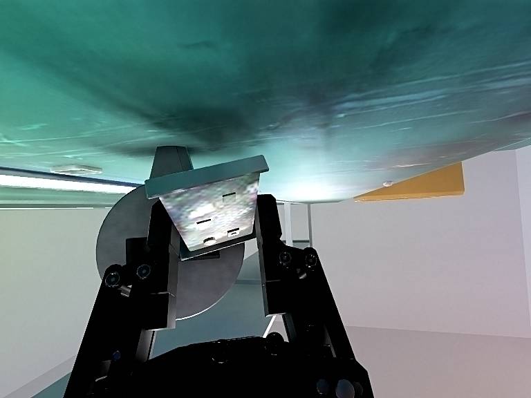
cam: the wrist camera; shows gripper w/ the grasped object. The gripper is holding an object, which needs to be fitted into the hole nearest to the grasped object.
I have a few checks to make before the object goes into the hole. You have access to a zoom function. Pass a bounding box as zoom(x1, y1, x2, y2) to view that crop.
zoom(80, 78, 400, 398)
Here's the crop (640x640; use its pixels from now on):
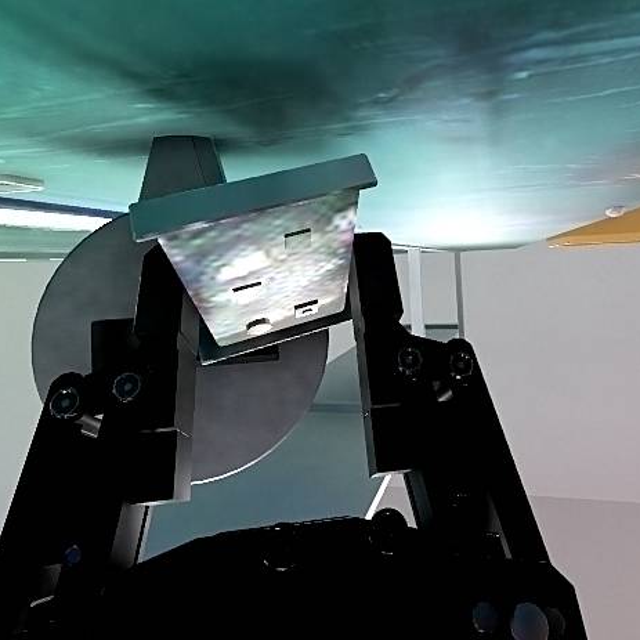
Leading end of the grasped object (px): (281, 322)
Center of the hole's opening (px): (188, 341)
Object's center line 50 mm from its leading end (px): (265, 232)
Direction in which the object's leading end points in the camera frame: [-0.09, 0.48, 0.87]

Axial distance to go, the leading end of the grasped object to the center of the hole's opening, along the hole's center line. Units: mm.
Unclear when looking along the axis: probably 0 to 10 mm. A look from the side would settle it.
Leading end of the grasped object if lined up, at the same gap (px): (185, 343)
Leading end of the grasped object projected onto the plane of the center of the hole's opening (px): (281, 320)

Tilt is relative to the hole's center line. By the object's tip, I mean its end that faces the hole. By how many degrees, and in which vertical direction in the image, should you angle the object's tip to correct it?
26° up

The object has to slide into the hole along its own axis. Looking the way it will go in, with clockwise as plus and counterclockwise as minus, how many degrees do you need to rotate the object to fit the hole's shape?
+13°

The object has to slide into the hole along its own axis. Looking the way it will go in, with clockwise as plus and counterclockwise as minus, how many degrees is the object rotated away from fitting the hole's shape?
-13°

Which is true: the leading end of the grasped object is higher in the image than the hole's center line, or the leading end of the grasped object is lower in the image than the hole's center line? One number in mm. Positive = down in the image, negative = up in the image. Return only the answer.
-5.0

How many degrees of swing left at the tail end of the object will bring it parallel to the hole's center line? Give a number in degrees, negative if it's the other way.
-5

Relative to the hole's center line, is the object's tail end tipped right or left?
Left
